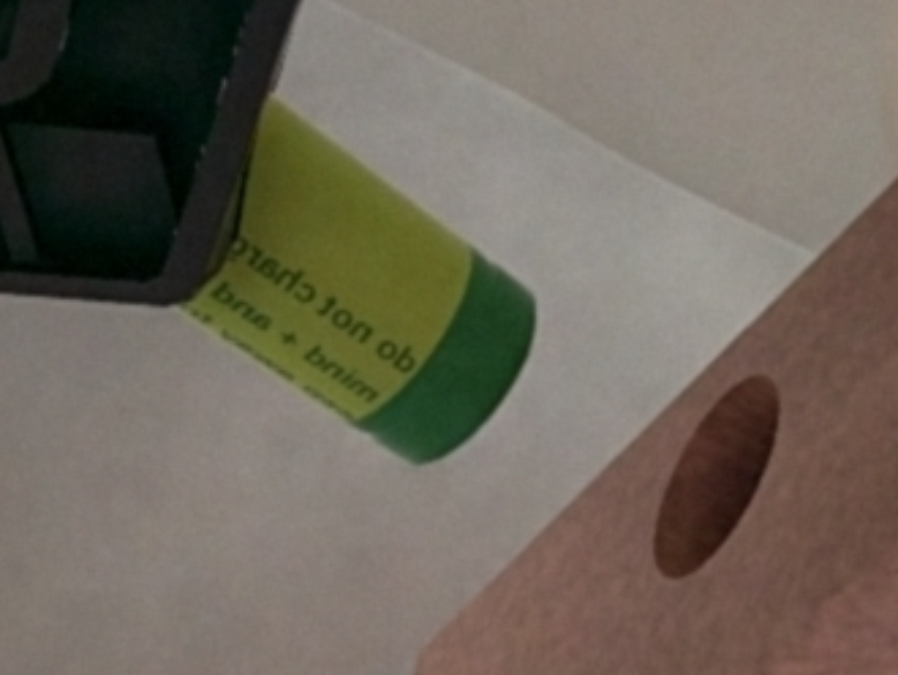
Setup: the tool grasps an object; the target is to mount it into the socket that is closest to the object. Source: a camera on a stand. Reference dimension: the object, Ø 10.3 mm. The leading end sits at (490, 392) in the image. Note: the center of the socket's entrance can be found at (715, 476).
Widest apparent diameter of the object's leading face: 210 px
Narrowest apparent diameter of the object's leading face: 81 px

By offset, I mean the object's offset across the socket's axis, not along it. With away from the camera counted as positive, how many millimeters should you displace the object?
-1.1 mm

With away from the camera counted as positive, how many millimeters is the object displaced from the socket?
1.1 mm
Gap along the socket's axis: 11.7 mm

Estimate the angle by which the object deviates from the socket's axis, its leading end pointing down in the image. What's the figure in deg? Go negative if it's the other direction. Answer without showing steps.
8

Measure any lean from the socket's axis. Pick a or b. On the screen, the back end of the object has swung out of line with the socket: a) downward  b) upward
b
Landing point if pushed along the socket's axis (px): (695, 497)

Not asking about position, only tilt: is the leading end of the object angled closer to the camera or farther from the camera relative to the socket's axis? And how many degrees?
Farther, 6°
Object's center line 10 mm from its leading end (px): (316, 268)
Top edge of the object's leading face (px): (549, 305)
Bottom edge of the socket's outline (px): (664, 577)
